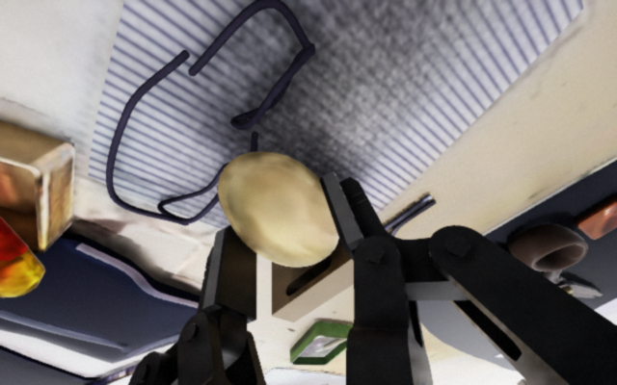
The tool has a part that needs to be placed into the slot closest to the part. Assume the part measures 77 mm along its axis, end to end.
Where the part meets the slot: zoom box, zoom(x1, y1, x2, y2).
zoom(150, 110, 410, 370)
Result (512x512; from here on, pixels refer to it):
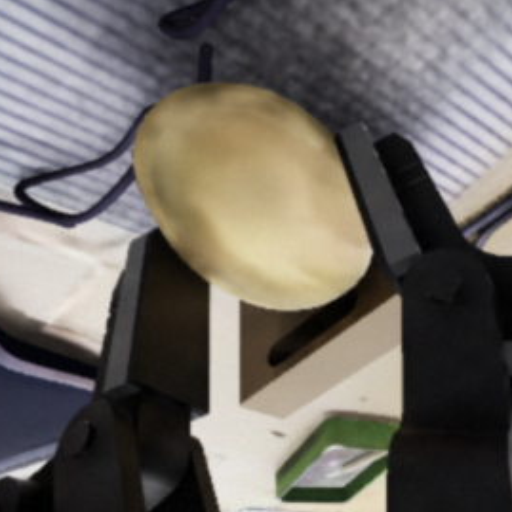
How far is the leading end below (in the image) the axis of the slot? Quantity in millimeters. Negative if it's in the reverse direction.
-9
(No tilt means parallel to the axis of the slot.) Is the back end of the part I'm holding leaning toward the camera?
Yes.
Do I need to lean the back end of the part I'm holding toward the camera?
No.
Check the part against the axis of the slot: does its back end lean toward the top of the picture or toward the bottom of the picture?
Up
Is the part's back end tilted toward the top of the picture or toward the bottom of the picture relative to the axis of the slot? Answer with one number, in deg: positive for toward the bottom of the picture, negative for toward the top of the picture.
-15.8
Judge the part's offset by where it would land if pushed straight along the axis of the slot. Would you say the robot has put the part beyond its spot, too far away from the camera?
No
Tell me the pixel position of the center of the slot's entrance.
(310, 329)
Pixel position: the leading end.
(325, 299)
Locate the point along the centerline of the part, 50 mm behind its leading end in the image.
(246, 186)
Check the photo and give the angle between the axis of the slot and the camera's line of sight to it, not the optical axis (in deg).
51.8°
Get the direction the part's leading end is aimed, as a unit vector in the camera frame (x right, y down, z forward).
[0.36, 0.68, 0.63]
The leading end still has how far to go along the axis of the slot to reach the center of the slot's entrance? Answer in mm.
2 mm
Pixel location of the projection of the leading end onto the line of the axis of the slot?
(304, 326)
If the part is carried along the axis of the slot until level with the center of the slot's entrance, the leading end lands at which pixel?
(331, 302)
